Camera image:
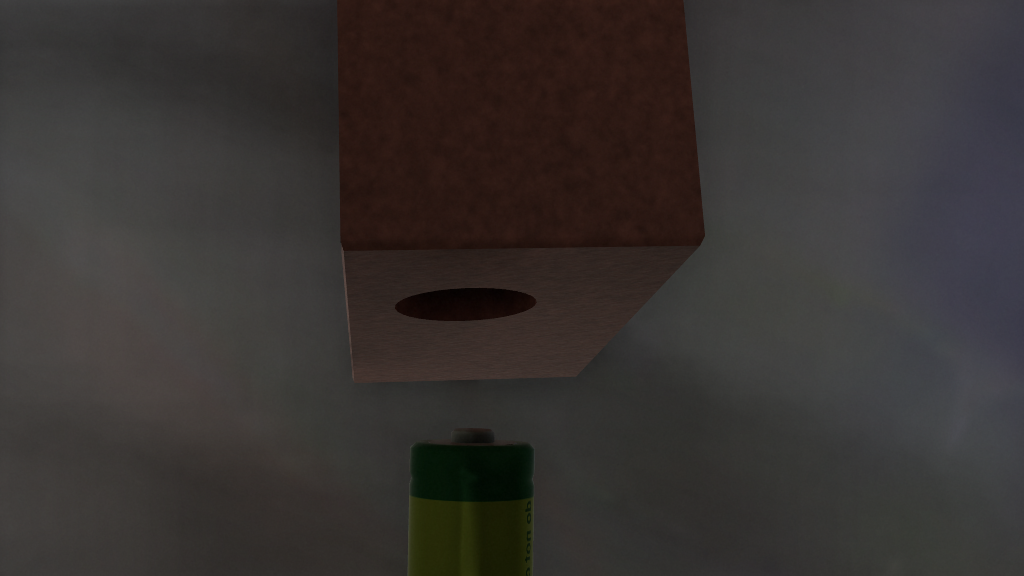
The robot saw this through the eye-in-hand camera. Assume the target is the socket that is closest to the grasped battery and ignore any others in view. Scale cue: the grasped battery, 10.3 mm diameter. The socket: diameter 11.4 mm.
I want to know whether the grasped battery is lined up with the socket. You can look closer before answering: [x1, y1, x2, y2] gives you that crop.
[150, 186, 540, 576]
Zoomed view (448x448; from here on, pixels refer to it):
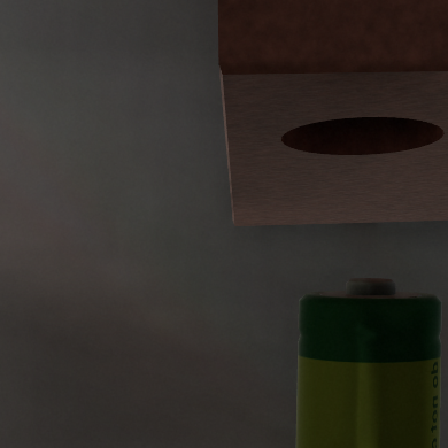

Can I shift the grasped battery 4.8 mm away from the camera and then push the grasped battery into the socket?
No. That move goes the wrong way. Swing the grasped battery's tail end 3 deg right and 11 deg towards the camera, pivoting on its leading end. Shift the grasped battery 4.8 mm towards the camera. Then push it straight in.

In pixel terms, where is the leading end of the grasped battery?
(370, 279)

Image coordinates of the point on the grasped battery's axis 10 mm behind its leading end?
(368, 419)

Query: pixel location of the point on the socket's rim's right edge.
(444, 133)

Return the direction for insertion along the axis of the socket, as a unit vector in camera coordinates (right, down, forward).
[-0.05, -0.97, 0.24]

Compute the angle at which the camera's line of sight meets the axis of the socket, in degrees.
77

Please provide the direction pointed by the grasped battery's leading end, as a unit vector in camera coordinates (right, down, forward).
[0.02, -1.00, 0.06]

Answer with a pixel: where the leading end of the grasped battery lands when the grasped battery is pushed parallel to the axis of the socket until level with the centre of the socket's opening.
(365, 152)
